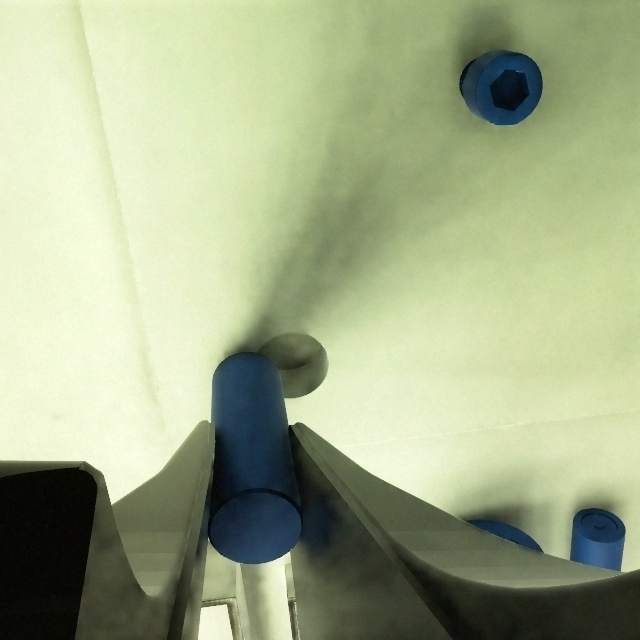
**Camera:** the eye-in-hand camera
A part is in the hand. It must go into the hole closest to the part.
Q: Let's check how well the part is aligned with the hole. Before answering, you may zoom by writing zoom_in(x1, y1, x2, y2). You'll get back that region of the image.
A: zoom_in(90, 210, 440, 560)
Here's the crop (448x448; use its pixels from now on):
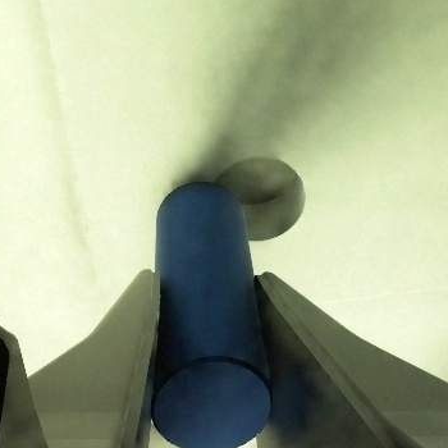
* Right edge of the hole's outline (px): (305, 195)
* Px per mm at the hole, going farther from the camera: 4.9
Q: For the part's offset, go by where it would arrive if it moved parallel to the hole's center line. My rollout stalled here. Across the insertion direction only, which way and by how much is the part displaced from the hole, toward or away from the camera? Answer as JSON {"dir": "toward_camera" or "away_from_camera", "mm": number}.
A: {"dir": "away_from_camera", "mm": 2.0}
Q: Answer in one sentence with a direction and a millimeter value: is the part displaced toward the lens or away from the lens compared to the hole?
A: It is displaced 2.0 mm away from the lens.
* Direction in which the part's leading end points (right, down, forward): [-0.13, -0.40, 0.91]
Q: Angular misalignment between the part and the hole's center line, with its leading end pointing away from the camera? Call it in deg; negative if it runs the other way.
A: +1
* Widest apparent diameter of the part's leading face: 88 px
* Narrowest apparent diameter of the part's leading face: 77 px
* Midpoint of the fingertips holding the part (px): (199, 291)
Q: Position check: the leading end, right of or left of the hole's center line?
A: Left
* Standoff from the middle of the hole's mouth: 1.7 mm
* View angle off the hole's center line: 29 degrees
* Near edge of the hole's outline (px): (254, 156)
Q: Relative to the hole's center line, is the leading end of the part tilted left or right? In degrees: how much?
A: Left, 1 degree
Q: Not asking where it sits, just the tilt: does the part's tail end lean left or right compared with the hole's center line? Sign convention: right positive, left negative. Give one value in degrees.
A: +1
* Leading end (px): (200, 219)
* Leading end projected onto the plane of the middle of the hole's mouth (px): (200, 214)
